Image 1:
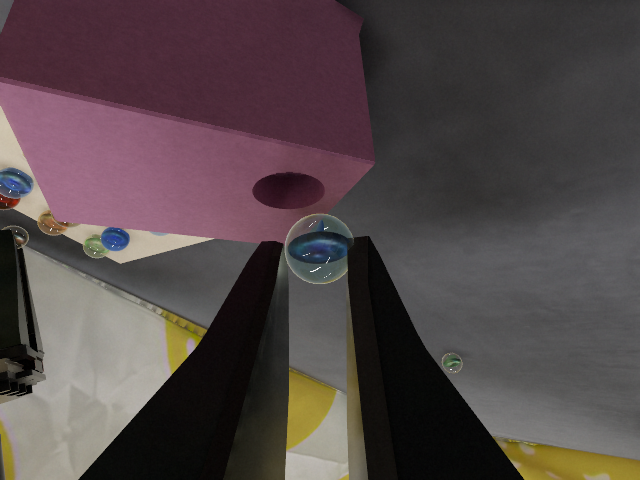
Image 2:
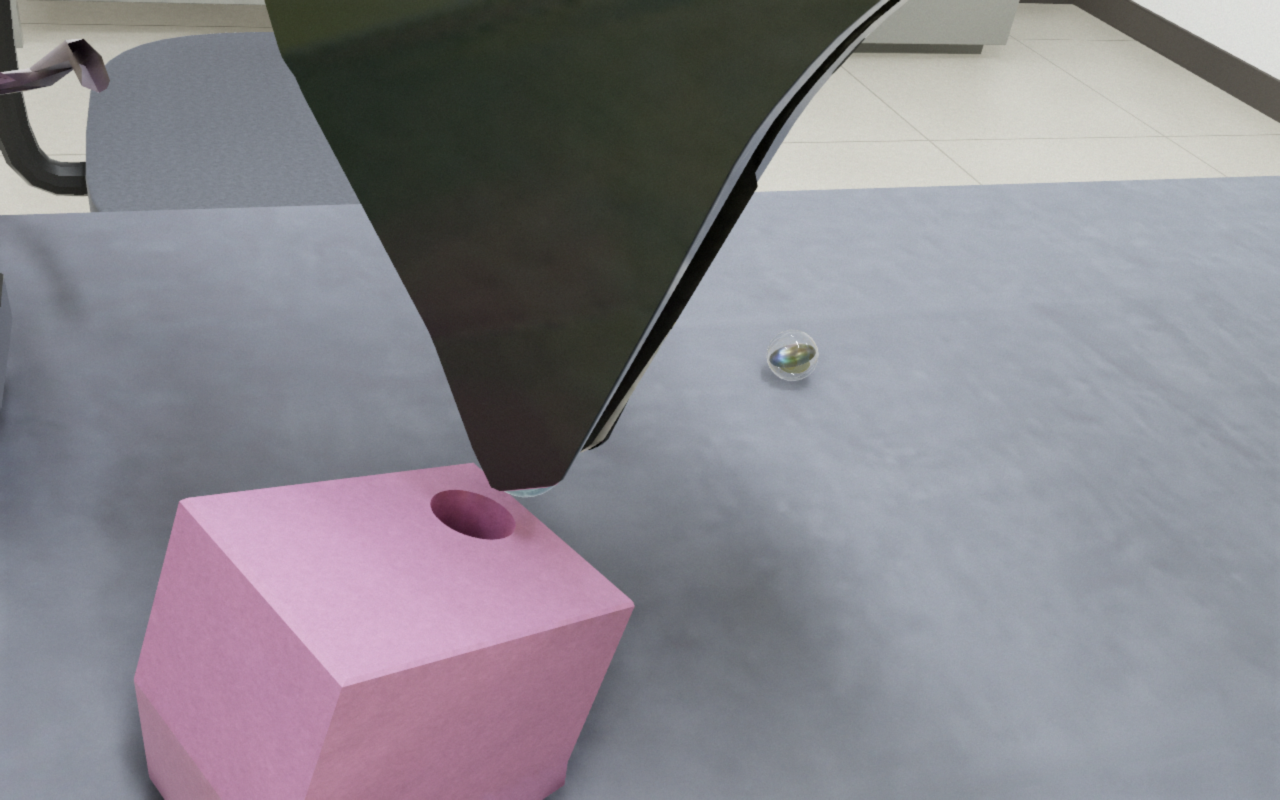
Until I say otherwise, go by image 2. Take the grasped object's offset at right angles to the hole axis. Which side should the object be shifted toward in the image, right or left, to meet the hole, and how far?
Left, 5.8 mm
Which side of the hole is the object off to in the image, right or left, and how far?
Right, 5.8 mm
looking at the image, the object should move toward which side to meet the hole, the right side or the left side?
the left side
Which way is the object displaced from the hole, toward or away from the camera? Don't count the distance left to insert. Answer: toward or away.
away
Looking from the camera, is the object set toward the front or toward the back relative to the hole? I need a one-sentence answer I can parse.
It is set toward the back.
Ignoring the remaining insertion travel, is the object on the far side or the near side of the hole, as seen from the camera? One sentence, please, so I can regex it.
It is on the far side.
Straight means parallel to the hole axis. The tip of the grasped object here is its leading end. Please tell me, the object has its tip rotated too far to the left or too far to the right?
Too far to the right.
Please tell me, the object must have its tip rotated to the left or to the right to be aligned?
To the left.
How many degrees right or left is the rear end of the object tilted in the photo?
8.7° left.
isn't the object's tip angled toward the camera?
yes
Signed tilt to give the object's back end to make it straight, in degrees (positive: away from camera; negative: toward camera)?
-2.9°
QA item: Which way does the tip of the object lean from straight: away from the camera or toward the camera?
The tip leans 2.9° toward the camera.
